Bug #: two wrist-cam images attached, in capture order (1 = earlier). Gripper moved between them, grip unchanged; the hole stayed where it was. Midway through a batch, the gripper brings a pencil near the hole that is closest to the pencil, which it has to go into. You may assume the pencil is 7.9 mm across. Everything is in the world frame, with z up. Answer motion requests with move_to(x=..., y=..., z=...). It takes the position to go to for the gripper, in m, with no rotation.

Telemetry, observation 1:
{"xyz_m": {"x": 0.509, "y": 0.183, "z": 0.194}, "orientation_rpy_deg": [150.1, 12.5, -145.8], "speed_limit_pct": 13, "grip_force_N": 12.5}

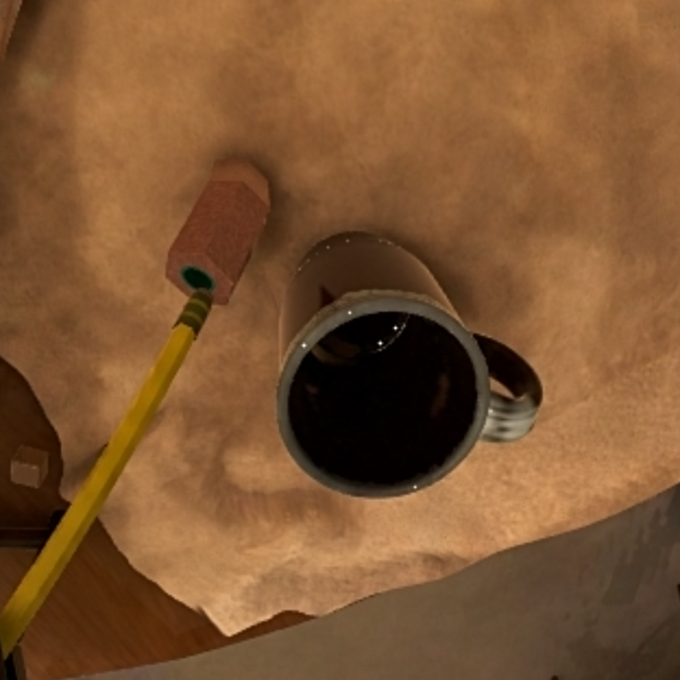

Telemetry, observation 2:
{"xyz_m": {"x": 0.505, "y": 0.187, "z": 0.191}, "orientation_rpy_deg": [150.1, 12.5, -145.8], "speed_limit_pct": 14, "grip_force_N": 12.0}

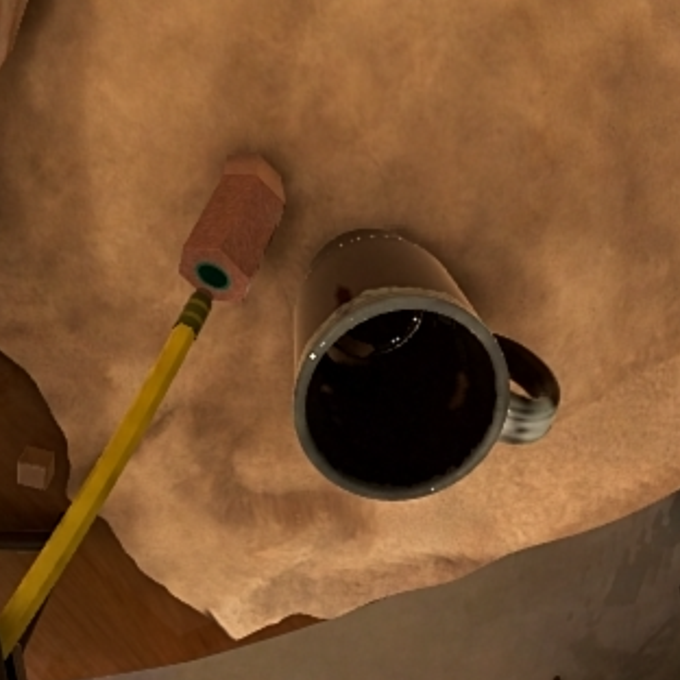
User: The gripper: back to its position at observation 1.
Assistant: move_to(x=0.509, y=0.183, z=0.194)
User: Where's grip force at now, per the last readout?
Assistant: 12.0 N
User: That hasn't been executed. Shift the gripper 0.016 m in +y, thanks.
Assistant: move_to(x=0.505, y=0.203, z=0.191)
